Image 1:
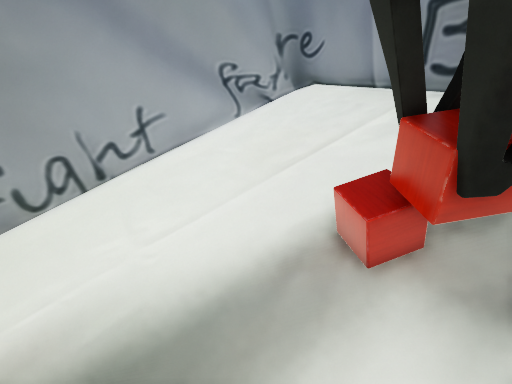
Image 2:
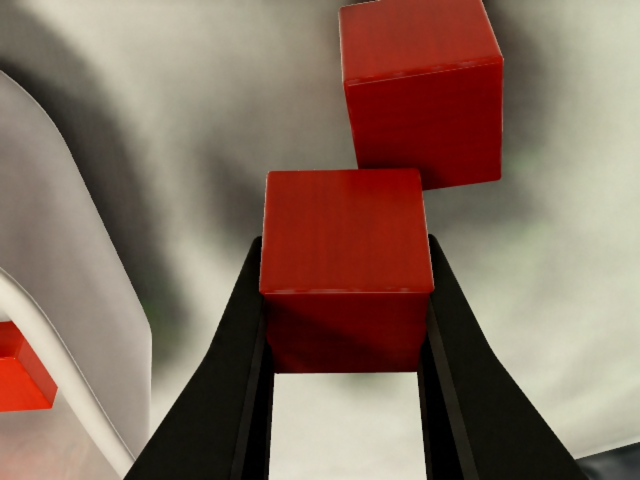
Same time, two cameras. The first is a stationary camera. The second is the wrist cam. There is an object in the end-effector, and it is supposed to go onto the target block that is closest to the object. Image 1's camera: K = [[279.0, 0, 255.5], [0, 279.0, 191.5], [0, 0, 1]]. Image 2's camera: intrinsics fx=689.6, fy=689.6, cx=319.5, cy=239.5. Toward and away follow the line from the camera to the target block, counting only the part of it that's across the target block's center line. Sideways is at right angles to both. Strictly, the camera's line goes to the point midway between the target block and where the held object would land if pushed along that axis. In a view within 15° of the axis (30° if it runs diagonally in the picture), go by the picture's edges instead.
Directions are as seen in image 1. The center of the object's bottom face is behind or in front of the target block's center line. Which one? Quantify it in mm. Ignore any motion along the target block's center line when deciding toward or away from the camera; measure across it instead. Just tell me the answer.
In front, 4.4 mm
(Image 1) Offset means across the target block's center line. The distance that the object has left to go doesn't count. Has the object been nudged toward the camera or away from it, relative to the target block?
Toward it
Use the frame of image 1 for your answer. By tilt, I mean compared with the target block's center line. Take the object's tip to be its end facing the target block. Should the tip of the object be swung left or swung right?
It should be swung right.
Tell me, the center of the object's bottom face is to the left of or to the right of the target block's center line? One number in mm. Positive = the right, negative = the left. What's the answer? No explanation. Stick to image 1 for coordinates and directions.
25.8
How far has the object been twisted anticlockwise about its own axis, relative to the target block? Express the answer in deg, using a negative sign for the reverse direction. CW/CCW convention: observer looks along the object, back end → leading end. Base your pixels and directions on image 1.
-9
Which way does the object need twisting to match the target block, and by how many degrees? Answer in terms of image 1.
Counterclockwise, 9°
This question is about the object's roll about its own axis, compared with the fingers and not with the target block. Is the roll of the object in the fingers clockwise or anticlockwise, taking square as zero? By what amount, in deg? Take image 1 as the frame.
0°
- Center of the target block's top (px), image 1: [378, 191]
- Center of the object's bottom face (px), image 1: [444, 196]
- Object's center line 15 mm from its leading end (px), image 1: [454, 164]
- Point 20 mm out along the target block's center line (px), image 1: [379, 154]
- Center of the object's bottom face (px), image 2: [342, 216]
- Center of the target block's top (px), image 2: [427, 135]
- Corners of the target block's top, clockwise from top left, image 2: [341, 82], [505, 56], [503, 182], [363, 202]
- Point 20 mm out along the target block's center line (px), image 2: [440, 200]
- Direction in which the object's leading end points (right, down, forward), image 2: [0.00, -0.78, 0.63]
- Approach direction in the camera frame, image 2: [-0.01, -0.71, 0.70]
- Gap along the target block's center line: 3.3 mm
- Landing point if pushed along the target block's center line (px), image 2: [342, 206]
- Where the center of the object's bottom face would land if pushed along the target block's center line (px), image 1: [443, 202]
